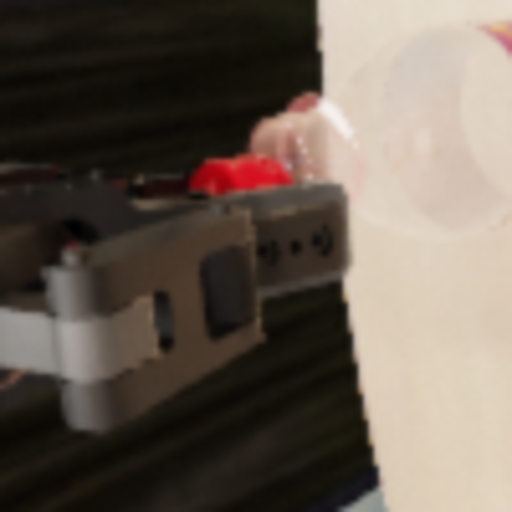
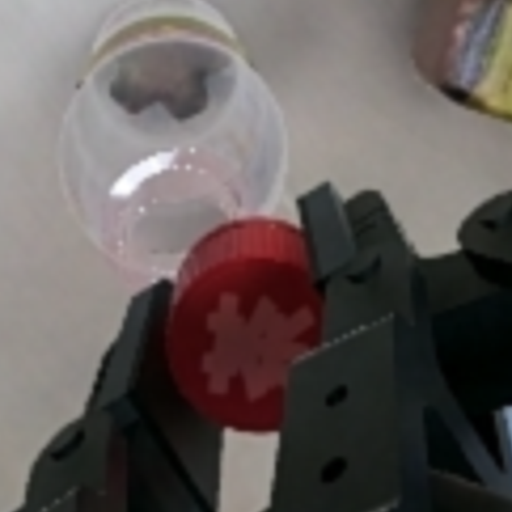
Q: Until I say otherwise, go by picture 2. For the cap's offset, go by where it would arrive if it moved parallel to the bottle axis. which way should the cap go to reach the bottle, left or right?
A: left

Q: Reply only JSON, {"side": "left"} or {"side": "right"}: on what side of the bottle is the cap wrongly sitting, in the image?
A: {"side": "right"}

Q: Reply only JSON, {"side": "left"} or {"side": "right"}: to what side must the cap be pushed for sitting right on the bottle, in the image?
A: {"side": "left"}

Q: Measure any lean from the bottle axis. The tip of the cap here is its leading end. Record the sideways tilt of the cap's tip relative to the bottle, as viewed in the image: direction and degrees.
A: Right, 6.9°

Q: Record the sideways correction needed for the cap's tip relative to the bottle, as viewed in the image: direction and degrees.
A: Left, 6.9°

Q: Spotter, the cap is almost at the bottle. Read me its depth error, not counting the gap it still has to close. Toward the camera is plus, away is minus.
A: -4 mm

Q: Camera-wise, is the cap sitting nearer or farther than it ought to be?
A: farther
